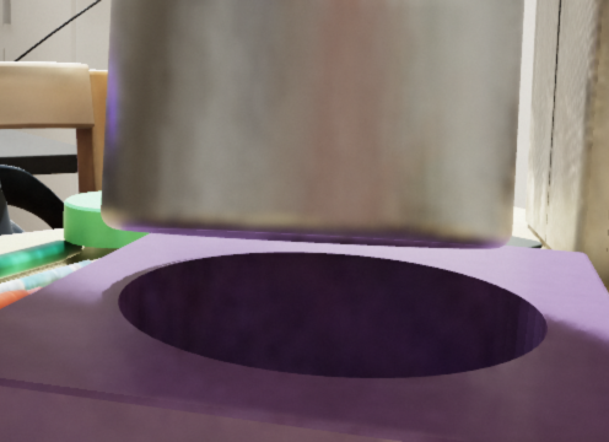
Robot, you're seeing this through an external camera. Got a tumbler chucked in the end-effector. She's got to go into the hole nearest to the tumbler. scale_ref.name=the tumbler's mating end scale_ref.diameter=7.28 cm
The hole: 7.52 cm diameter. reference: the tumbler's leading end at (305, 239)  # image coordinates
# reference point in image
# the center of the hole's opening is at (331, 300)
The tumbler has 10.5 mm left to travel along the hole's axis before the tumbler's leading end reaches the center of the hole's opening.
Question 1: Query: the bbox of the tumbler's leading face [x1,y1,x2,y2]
[103, 227, 508, 249]
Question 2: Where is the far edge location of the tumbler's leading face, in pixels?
(308, 242)
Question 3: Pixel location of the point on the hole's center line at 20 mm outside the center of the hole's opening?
(338, 190)
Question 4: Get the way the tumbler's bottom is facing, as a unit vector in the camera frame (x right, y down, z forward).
[-0.05, 1.00, -0.04]
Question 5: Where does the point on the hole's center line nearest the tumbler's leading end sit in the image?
(334, 243)
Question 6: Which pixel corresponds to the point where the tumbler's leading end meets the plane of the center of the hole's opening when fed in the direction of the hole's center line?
(302, 295)
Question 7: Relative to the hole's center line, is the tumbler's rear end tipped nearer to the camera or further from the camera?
further
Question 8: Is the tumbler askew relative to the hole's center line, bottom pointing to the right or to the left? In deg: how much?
0°
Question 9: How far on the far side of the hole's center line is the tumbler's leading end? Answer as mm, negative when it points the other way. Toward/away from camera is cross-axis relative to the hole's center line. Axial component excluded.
1.6
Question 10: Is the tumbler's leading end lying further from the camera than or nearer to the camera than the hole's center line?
further
